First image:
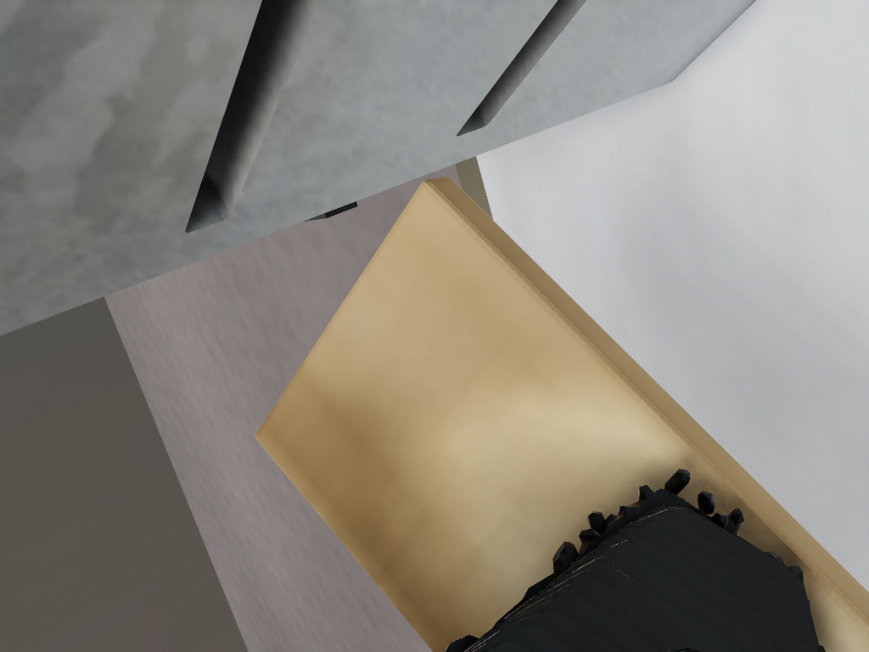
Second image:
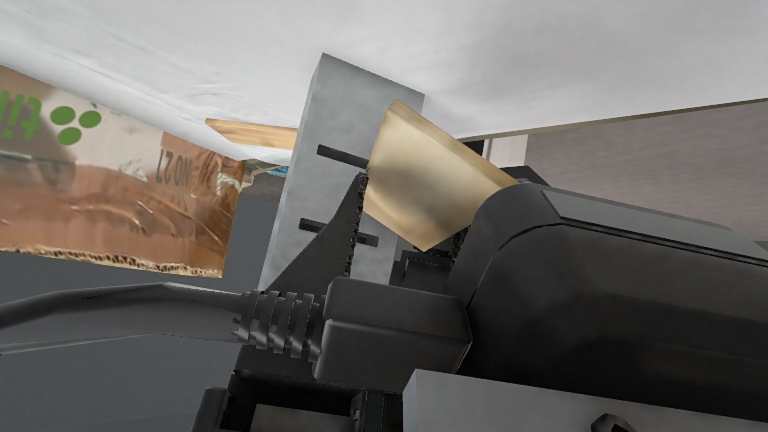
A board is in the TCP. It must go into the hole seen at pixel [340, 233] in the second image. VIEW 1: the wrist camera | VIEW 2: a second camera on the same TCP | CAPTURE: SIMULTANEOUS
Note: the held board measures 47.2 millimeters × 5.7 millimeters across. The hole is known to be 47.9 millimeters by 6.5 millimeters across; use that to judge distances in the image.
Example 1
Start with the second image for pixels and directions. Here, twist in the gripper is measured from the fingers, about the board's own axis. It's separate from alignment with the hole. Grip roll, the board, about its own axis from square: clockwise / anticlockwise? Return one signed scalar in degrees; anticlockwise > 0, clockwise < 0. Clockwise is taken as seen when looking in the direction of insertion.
-23
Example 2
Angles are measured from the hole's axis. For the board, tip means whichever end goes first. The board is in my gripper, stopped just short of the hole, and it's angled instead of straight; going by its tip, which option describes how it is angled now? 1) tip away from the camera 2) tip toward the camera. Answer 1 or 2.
1
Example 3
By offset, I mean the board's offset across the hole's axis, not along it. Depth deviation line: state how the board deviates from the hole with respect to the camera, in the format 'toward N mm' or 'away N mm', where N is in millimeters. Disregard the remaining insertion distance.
away 24.6 mm
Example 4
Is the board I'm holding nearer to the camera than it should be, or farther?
It's farther than it should be.
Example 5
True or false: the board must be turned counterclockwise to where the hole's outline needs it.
True
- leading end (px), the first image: (341, 316)
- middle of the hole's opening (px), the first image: (247, 121)
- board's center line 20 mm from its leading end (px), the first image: (446, 431)
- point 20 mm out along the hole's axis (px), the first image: (342, 285)
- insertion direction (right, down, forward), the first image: [-0.50, -0.85, 0.13]
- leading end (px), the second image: (391, 224)
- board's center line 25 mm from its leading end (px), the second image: (401, 212)
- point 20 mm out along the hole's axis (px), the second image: (350, 231)
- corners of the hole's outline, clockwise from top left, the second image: (300, 217), (379, 236), (377, 247), (298, 228)
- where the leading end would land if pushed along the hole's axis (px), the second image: (379, 226)
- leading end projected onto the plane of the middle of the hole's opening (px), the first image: (273, 198)
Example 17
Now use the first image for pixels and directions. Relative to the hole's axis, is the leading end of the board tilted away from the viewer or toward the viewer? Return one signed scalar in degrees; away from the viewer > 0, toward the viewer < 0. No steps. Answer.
9
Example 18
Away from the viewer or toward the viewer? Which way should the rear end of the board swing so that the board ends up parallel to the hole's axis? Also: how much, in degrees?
9° away
